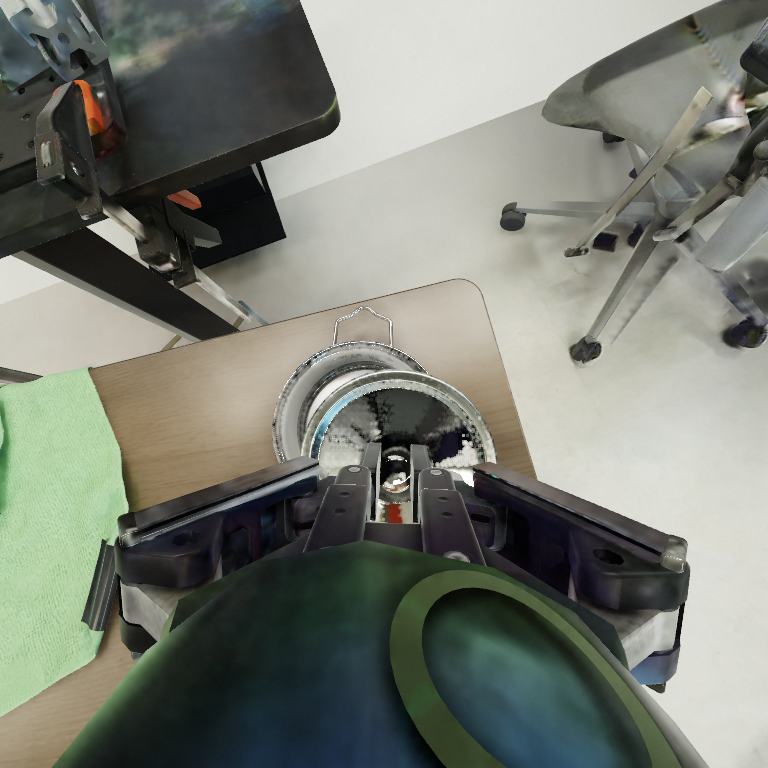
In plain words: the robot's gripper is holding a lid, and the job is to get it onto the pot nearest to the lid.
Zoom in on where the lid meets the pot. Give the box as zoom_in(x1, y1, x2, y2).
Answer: zoom_in(190, 200, 630, 640)
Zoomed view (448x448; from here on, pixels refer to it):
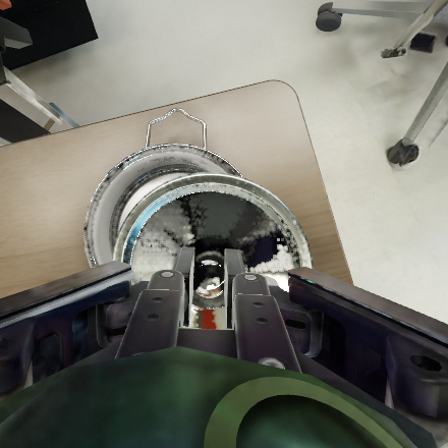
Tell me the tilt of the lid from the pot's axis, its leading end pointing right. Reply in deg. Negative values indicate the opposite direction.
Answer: 1.0
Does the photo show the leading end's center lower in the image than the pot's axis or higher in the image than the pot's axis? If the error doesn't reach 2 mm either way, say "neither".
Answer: lower
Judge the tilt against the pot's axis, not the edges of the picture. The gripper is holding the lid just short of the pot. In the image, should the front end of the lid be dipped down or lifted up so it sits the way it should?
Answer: down
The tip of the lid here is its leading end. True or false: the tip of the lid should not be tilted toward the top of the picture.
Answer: True
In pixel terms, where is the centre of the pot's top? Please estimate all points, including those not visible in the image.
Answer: (171, 229)
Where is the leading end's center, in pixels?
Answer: (210, 271)
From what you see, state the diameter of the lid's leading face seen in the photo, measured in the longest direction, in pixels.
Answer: 171 px
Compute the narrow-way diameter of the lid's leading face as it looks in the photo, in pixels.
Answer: 163 px
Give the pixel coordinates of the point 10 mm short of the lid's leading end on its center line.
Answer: (208, 278)
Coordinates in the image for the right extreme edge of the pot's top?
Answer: (263, 229)
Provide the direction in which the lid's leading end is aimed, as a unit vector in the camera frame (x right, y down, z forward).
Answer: [0.09, -0.10, 0.99]
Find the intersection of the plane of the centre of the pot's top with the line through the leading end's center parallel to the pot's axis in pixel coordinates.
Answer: (211, 269)
